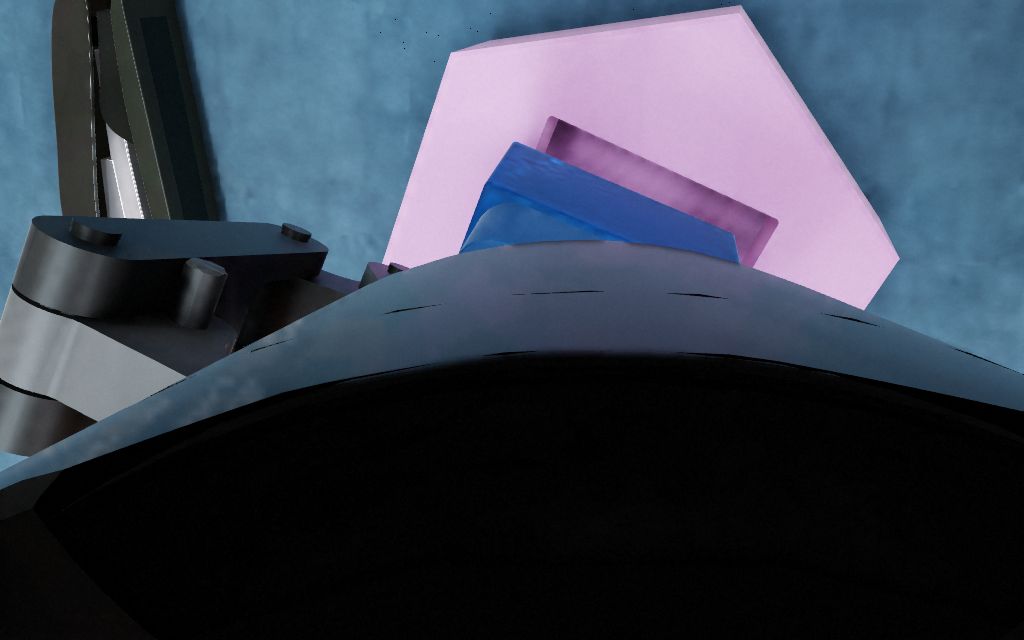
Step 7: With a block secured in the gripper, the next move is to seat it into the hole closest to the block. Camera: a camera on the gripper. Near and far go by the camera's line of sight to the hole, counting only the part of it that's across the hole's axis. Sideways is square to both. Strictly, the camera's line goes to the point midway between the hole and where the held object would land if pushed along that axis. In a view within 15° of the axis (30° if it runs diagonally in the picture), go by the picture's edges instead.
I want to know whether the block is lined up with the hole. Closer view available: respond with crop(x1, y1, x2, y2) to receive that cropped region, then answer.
crop(370, 0, 970, 600)
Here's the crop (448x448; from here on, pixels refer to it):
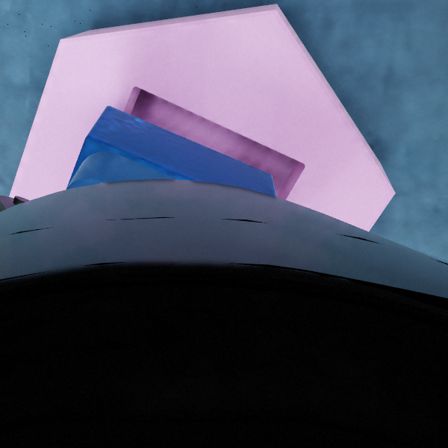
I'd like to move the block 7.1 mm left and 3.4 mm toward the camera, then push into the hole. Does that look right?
No. That move goes the wrong way. Swing the block's rear end 6 degrees left, pivoting on its leading end. Shift the block 7.1 mm right and 3.4 mm toward the camera. Then slide it straight in.
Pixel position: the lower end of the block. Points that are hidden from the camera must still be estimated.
x=155, y=214
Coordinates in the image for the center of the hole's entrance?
x=180, y=203
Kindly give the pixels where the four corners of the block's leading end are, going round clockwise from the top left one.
x=107, y=104, x=273, y=175, x=197, y=310, x=51, y=249
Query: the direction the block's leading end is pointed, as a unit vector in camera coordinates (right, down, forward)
[0.17, -0.45, 0.88]
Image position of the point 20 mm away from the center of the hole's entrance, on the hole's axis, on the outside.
x=172, y=222
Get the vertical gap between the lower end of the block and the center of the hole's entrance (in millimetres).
12.4
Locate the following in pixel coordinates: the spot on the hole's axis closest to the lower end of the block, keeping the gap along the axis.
x=175, y=214
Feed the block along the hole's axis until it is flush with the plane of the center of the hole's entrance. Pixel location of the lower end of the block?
x=161, y=203
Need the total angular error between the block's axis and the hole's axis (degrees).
6
